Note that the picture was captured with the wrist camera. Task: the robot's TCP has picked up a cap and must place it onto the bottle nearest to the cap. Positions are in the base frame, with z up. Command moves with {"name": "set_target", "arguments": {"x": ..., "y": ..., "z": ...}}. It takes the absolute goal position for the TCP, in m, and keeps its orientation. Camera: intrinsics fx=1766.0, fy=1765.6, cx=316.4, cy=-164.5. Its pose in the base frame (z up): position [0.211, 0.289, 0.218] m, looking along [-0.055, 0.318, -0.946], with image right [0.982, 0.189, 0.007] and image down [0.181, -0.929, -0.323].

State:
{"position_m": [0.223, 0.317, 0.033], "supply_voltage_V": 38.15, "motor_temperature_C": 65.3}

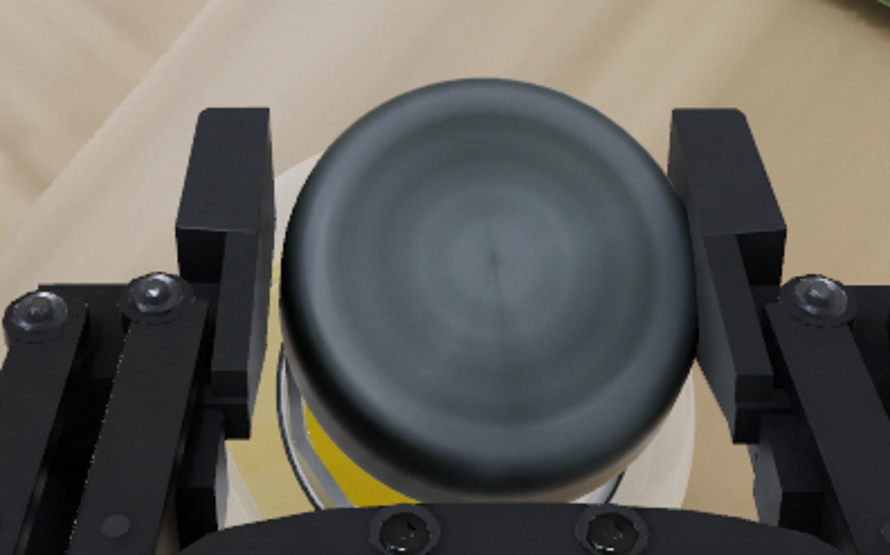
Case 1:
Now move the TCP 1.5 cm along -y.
{"name": "set_target", "arguments": {"x": 0.223, "y": 0.302, "z": 0.033}}
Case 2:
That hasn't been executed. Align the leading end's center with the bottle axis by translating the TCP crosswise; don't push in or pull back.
{"name": "set_target", "arguments": {"x": 0.222, "y": 0.310, "z": 0.033}}
